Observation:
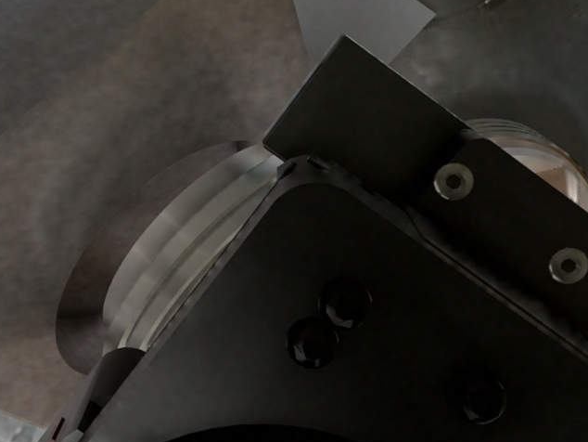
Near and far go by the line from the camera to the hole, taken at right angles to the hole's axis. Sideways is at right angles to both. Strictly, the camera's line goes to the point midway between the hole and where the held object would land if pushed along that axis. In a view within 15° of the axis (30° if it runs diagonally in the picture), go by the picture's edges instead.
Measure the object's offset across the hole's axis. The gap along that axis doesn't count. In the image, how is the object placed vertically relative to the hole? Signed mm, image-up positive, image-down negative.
+8.9 mm
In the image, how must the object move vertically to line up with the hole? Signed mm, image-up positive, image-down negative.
-8.9 mm
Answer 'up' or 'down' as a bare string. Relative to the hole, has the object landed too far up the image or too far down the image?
up
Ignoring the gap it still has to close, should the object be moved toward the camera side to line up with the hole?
No
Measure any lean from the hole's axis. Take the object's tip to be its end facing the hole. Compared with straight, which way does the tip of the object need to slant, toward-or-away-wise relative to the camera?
Away from the camera
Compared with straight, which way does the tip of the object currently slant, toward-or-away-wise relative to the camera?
Toward the camera
